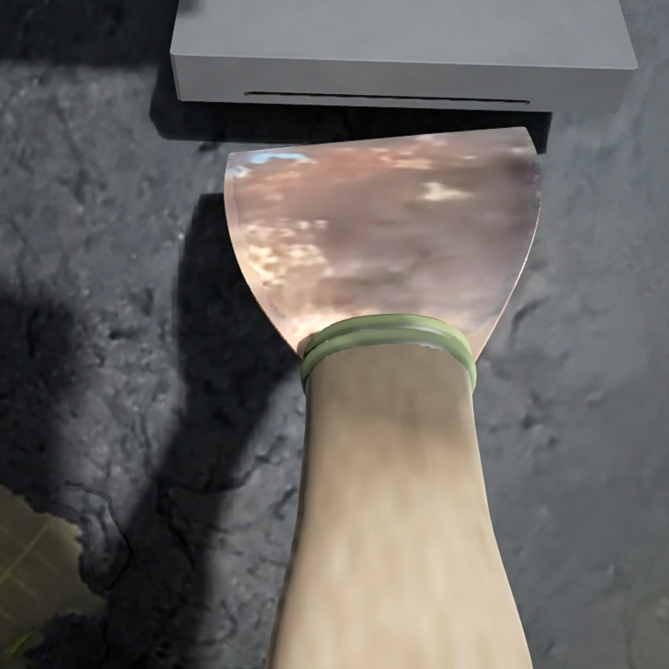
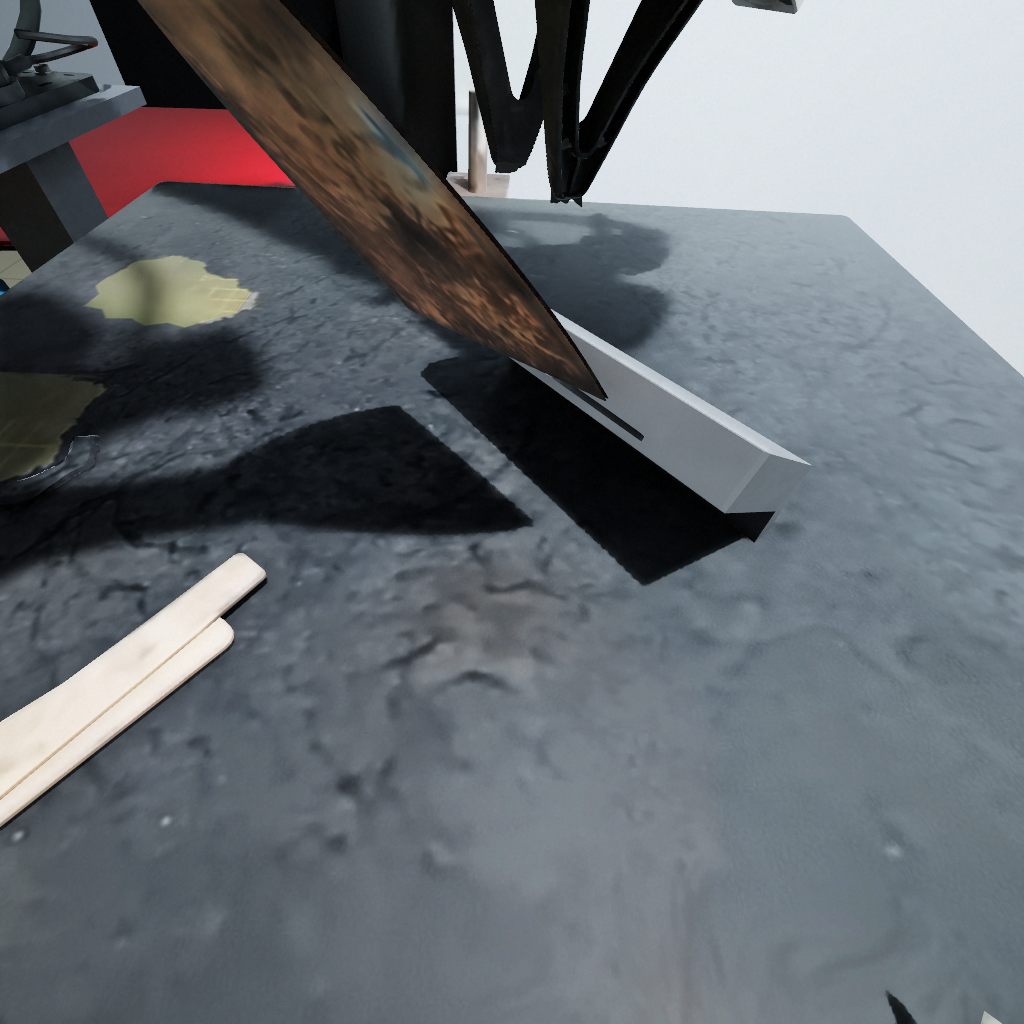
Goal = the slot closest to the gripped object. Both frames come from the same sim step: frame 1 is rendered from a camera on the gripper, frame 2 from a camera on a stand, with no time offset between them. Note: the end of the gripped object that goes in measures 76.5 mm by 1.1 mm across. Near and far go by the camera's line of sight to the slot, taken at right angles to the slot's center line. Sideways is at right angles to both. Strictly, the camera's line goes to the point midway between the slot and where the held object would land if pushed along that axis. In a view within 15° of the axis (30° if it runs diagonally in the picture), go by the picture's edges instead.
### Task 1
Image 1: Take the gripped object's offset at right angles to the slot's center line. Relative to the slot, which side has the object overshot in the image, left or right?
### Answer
Left
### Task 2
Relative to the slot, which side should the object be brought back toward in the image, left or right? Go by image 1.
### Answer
Right
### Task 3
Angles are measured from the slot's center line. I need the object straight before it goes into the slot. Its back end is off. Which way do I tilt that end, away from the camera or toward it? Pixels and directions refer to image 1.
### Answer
Away from the camera.
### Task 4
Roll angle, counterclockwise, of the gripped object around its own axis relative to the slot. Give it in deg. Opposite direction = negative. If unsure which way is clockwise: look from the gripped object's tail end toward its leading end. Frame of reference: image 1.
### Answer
+8
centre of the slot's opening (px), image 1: (387, 98)
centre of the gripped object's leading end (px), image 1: (375, 140)
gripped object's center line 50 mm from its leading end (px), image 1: (377, 233)
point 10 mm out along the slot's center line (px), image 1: (388, 124)
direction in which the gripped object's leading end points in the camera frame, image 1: [0.03, -0.59, 0.81]
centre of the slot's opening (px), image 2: (540, 366)
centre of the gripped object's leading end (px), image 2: (494, 348)
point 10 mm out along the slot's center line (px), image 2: (517, 358)
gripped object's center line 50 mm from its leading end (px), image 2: (352, 184)
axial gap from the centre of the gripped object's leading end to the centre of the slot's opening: 15.7 mm
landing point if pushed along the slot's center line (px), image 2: (532, 361)
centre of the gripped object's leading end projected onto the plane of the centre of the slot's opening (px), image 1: (374, 98)
